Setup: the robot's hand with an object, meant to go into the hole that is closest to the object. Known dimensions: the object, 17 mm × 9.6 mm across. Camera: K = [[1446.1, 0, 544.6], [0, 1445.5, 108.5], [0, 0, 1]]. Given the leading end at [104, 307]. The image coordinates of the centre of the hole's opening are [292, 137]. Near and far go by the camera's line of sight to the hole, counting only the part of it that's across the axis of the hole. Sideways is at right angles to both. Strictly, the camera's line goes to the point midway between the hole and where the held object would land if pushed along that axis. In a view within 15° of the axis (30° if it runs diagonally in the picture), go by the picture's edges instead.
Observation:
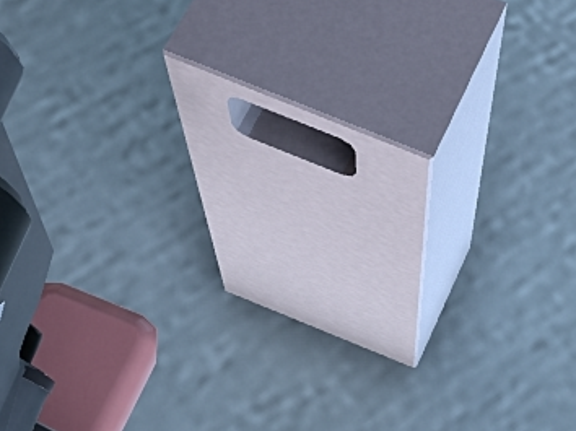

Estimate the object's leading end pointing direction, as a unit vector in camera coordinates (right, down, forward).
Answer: [0.30, -0.79, 0.53]

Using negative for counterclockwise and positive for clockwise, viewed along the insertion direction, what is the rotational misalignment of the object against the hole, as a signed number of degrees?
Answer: +7°

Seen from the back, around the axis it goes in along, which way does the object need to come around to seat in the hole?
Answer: Counterclockwise

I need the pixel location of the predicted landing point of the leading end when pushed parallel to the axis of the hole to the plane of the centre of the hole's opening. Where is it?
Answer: [220, 104]

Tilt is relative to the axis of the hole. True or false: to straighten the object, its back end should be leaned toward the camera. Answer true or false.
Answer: false

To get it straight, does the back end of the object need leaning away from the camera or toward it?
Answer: Away from the camera

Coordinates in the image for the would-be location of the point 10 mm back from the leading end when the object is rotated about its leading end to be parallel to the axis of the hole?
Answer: [63, 379]

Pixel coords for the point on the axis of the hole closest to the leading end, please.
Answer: [182, 342]

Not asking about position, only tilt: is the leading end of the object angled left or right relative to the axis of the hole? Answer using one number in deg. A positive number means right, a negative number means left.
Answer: -2

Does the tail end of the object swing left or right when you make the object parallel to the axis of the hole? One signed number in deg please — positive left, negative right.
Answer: +2

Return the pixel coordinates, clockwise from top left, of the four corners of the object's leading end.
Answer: [43, 269], [163, 318], [161, 343], [47, 296]

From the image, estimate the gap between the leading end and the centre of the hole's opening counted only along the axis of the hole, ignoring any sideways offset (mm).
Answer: 31.3 mm

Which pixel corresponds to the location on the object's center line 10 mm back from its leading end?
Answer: [65, 378]
